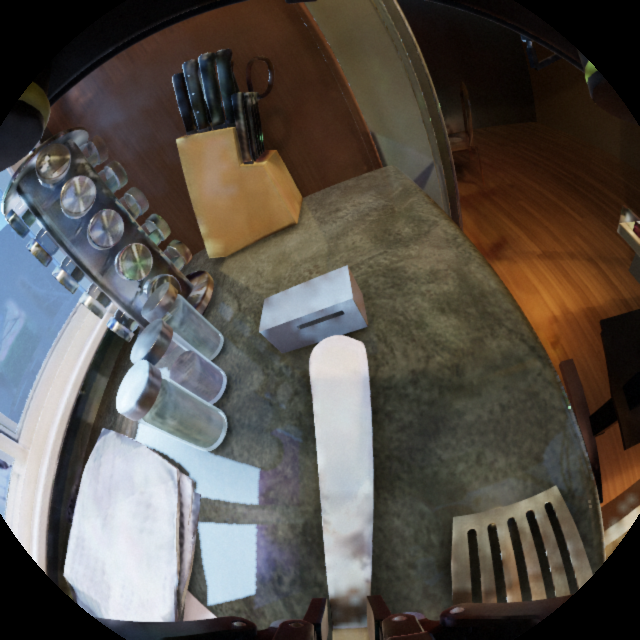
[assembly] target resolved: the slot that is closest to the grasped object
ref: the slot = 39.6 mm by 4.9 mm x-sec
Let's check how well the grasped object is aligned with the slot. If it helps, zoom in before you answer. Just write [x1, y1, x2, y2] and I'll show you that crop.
[180, 260, 470, 550]
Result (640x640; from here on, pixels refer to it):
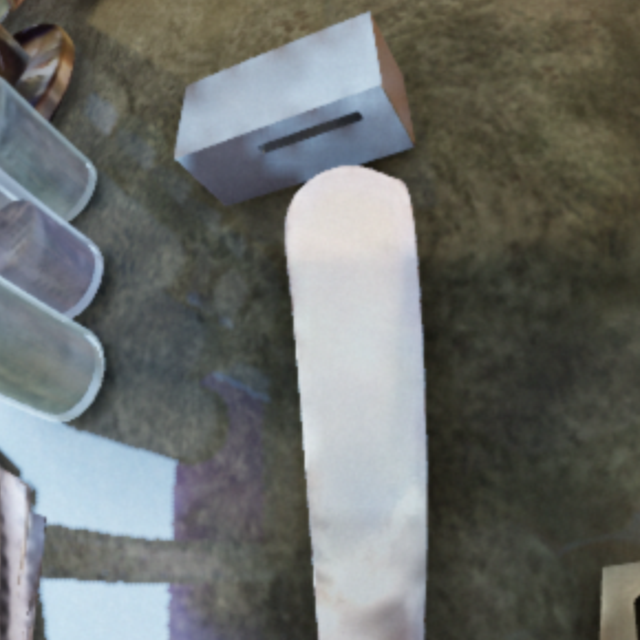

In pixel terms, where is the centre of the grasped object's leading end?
[346, 168]

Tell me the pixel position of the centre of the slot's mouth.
[309, 133]

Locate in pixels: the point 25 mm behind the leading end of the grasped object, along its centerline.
[351, 234]

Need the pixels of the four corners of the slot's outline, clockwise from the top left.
[256, 146], [358, 110], [364, 119], [263, 154]

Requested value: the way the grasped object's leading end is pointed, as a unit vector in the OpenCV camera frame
[-0.02, -0.73, 0.68]

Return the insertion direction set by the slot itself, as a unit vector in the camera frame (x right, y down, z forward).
[-0.02, -0.75, 0.66]

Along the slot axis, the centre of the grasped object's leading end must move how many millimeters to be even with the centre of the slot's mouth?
18.6 mm

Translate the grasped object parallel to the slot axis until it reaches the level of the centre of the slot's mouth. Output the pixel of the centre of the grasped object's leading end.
[342, 125]

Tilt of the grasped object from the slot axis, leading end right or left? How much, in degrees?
right, 0.2 deg

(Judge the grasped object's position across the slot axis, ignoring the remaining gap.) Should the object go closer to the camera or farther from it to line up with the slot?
Farther

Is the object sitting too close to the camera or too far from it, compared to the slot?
Too close

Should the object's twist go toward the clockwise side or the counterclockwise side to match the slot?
counterclockwise

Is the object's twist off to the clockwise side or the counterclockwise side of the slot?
clockwise

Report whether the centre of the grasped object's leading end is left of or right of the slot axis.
right
